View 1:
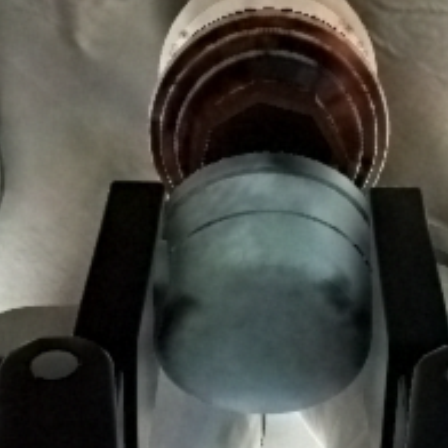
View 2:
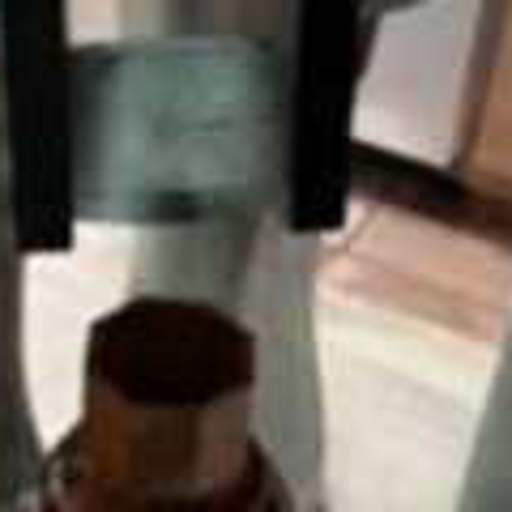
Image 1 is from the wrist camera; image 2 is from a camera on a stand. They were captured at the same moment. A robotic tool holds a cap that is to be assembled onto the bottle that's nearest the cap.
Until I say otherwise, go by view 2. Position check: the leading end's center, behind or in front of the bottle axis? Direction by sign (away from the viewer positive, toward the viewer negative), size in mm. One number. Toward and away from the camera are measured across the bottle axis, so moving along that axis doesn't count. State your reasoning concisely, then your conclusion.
Leading end at (173, 207), bottle at (170, 352)
Gap along the axis ≈ 20.6 mm
Pushed straight on, it lands at (165, 330)
Its miss has a component of 21.2 px away from the viewer
Scale that way ≈ 4.9 px/mm
Offset = 21.2 / 4.9 = 4.3 mm
So: +4.3
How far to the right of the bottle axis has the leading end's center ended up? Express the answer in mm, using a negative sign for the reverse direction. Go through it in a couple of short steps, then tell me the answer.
Leading end at (173, 207), bottle at (170, 352)
Gap along the axis ≈ 20.6 mm
Pushed straight on, it lands at (165, 330)
Its miss has a component of 6.7 px to the left
Scale that way ≈ 7.38 px/mm
Offset = 6.7 / 7.38 = 0.9 mm
So: -0.9
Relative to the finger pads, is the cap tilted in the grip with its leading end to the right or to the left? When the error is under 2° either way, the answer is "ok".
ok
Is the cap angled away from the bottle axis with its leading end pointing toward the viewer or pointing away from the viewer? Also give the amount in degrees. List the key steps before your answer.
If it were straight, the cap would be seen about 54° from end-on
It's seen about 82° from end-on
Its back end leans 82 - 54 = 28° away from the viewer, so its leading end points toward the viewer
So: 28° toward
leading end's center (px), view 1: (267, 235)
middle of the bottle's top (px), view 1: (268, 172)
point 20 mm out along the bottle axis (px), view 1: (268, 202)
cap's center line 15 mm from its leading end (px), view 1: (264, 315)
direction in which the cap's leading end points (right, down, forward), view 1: [-0.04, -0.67, 0.74]
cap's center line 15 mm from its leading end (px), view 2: (169, 85)
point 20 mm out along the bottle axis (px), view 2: (179, 232)
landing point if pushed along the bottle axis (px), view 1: (267, 201)
